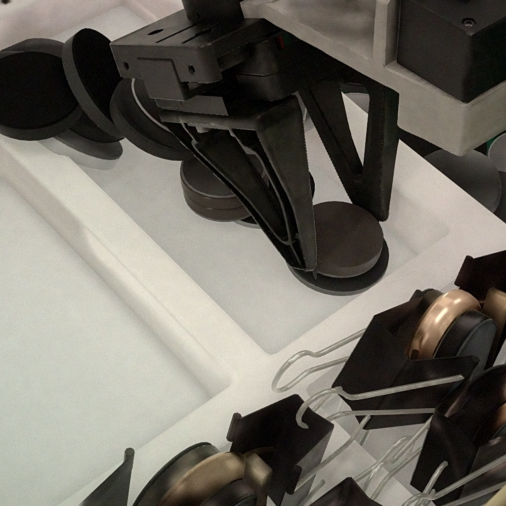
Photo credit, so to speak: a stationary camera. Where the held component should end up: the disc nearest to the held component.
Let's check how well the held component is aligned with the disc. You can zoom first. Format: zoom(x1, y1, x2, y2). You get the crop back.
zoom(280, 150, 470, 340)
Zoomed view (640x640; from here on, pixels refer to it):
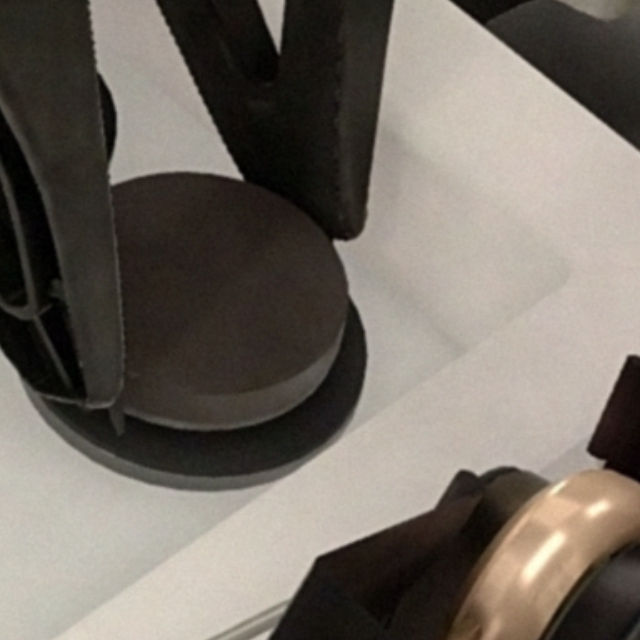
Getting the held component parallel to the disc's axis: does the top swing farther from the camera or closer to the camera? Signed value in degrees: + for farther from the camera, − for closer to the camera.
-1
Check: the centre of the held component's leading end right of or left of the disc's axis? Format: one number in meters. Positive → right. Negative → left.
0.000
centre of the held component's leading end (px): (192, 319)
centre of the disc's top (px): (190, 334)
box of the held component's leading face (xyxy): [45, 211, 337, 431]
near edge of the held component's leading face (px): (174, 428)
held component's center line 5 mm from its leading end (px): (197, 290)
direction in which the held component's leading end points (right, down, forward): [-0.07, 0.66, 0.75]
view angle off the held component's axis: 43°
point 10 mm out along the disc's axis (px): (199, 276)
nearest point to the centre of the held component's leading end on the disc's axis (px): (192, 319)
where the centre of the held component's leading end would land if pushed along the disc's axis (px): (189, 334)
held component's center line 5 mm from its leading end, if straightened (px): (196, 290)
